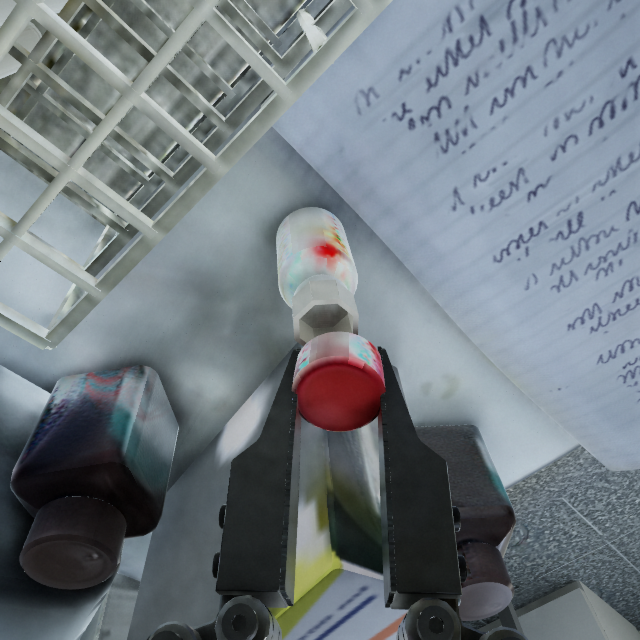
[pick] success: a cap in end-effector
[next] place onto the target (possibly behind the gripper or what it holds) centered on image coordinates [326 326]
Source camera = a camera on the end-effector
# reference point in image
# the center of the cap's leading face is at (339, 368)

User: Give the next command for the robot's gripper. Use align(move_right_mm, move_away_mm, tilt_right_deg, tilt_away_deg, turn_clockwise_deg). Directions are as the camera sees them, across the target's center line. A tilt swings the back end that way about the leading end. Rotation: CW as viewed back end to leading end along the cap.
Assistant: align(-1.5, -10.4, 7, 6, 0)
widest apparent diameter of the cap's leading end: 87 px
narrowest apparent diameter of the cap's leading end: 72 px
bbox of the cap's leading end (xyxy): [296, 330, 383, 402]
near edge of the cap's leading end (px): (333, 330)
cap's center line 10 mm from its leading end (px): (338, 391)
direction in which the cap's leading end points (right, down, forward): [0.05, -0.49, 0.87]
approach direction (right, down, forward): [-0.09, -0.55, 0.83]
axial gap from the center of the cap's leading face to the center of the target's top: 4.6 mm
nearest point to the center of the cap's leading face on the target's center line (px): (327, 337)
